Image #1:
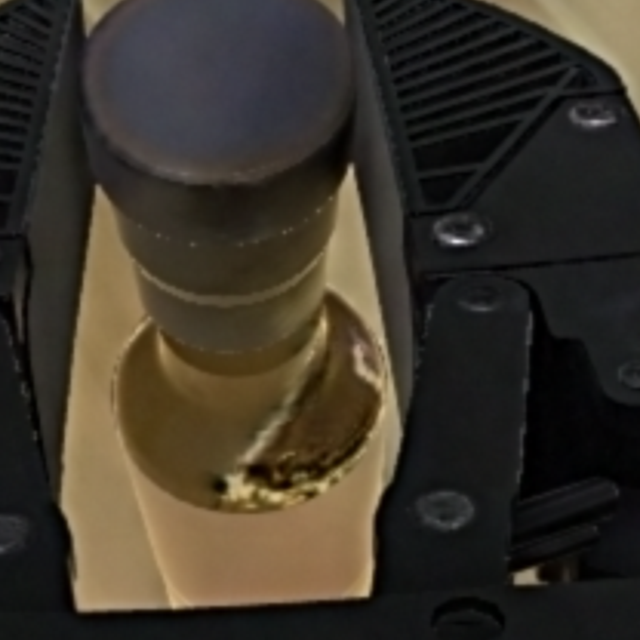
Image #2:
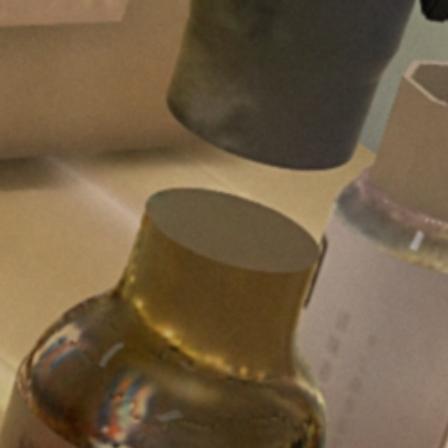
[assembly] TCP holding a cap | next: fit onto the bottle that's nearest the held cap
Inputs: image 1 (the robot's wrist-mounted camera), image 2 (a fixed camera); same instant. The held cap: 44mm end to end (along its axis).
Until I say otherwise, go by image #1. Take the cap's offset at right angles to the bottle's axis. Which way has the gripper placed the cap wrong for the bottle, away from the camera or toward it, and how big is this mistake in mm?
Toward the camera, 3.0 mm.
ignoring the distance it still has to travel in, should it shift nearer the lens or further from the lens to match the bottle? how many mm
further from the lens, 3.0 mm
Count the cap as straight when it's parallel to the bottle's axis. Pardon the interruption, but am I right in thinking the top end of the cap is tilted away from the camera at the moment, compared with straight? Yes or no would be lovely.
Yes
